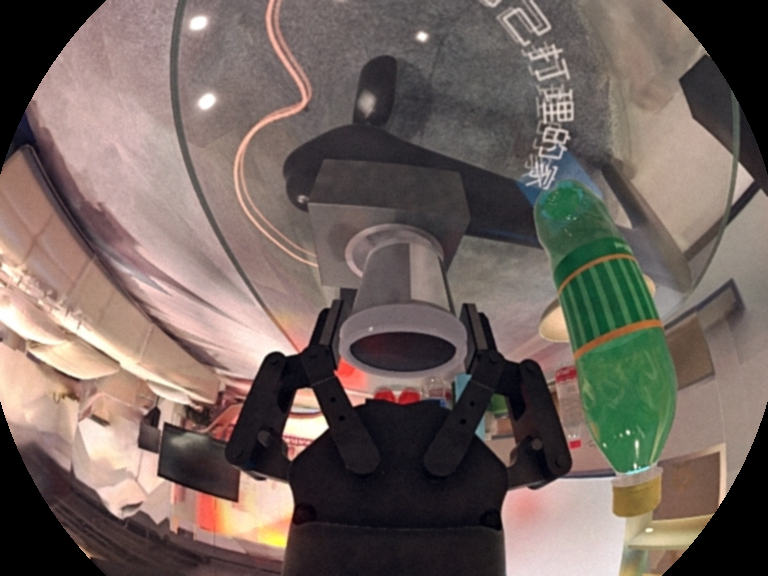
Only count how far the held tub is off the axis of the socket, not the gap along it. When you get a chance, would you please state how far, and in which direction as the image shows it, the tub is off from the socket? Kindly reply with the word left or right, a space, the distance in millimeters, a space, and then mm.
right 7.1 mm
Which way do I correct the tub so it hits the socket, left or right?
left
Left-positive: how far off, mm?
-7.1 mm
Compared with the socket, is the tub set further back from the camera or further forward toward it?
Further forward
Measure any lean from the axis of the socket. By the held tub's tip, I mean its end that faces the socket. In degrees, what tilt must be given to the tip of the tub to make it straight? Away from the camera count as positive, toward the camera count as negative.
-5.6°
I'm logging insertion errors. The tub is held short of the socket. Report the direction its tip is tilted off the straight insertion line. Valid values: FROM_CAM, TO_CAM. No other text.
FROM_CAM
